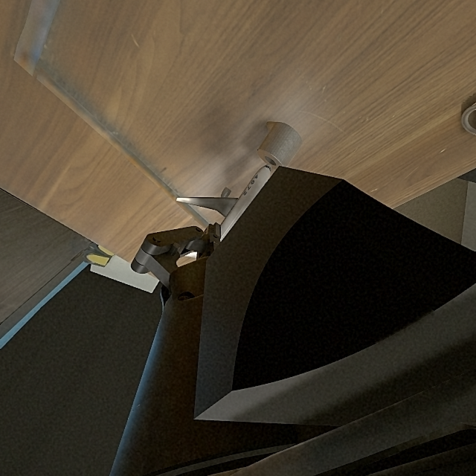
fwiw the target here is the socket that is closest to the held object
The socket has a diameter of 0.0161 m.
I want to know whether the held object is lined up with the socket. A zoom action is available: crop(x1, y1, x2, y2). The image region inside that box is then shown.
crop(230, 130, 330, 230)
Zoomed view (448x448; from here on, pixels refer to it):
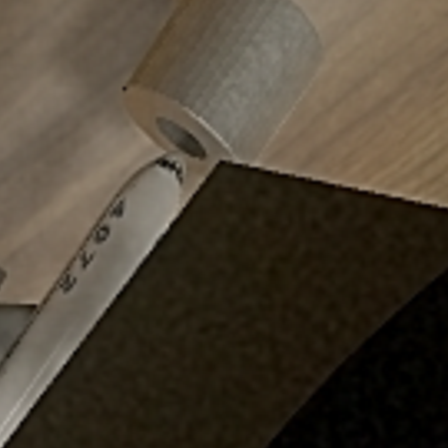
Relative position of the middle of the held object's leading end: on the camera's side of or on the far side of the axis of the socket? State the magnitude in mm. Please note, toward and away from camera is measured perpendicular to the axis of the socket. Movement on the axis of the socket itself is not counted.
Can't tell exactly from this view: somewhere between 6.0 mm to the camera's side and 6.0 mm to the far side. A closer look or another angle would help.
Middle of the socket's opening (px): [181, 138]
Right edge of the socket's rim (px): [206, 158]
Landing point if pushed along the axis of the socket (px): [186, 143]
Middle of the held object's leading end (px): [180, 153]
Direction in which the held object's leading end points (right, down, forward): [0.57, -0.80, -0.16]
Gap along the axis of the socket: 2.7 mm
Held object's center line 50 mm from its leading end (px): [66, 319]
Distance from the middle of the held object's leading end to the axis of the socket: 1.9 mm
